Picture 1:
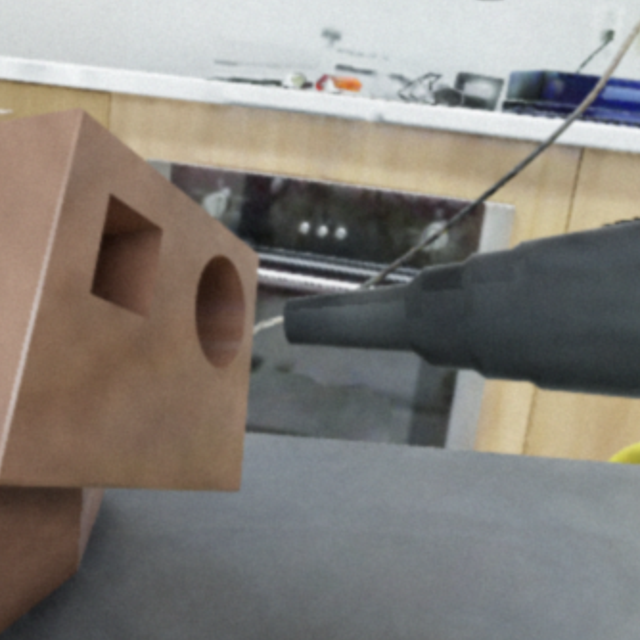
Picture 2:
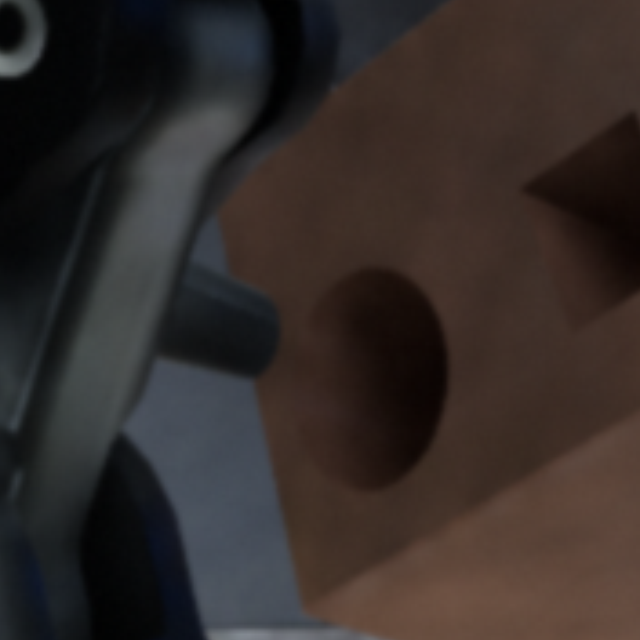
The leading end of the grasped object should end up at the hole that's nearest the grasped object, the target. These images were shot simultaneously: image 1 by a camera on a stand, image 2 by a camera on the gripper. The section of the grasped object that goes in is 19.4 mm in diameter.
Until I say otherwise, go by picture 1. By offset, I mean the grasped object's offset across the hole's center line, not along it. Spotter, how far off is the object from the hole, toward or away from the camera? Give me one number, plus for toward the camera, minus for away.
-2.2 mm
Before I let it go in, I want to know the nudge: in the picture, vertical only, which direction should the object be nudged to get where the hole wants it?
Up
